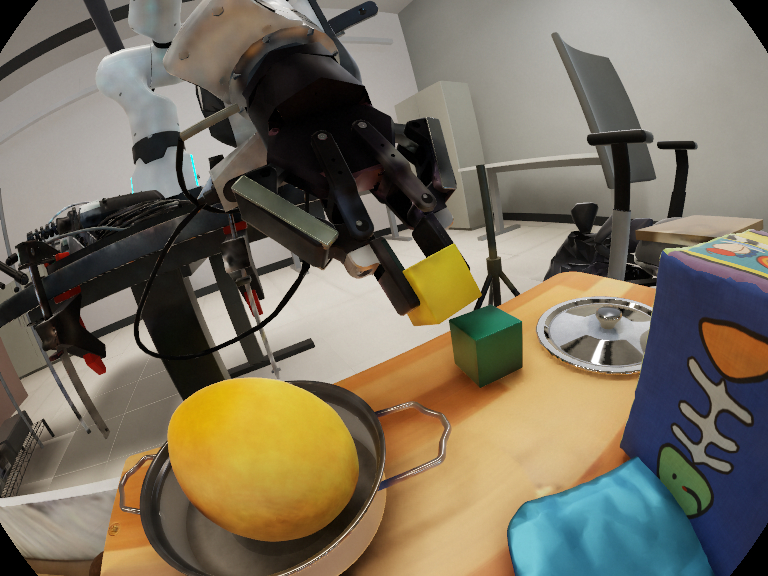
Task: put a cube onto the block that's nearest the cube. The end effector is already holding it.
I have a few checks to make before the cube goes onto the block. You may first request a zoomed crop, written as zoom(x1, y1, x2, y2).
zoom(340, 150, 610, 420)
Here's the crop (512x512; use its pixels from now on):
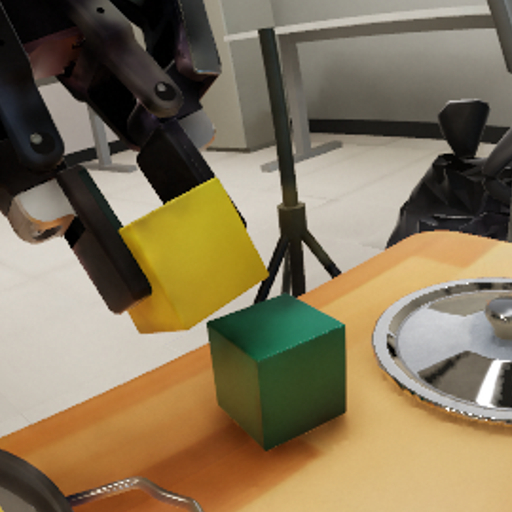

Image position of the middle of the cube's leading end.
[202, 307]

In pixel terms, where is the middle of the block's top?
[274, 322]

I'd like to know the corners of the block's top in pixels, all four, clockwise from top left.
[203, 320], [286, 291], [348, 323], [257, 361]

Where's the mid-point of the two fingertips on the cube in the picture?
[181, 274]

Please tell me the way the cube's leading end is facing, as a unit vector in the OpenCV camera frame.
[0.48, 0.88, 0.00]

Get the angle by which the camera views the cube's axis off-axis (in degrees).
80.3 degrees

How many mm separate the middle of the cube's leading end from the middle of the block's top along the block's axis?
9 mm

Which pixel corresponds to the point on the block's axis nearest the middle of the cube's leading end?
[271, 293]

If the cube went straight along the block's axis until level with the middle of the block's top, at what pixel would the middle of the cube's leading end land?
[206, 336]

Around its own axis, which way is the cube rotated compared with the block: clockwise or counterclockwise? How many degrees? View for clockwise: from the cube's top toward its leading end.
Counterclockwise, 8.4 degrees

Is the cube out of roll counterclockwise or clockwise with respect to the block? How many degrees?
Counterclockwise, 8.4 degrees

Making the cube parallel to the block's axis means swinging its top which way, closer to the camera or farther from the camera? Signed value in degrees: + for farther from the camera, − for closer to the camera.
-13.0

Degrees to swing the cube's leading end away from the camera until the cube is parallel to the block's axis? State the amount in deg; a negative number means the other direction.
13.0

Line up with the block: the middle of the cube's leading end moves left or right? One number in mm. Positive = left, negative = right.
-19

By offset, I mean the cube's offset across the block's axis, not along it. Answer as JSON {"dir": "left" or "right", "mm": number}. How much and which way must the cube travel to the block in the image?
{"dir": "right", "mm": 19}

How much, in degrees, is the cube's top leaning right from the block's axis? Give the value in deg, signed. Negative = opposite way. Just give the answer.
-20.4

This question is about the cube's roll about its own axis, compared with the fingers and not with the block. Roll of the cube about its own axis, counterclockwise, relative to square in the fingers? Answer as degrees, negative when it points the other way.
-2.9

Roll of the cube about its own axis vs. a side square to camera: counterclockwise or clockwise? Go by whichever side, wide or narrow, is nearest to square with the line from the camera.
Counterclockwise
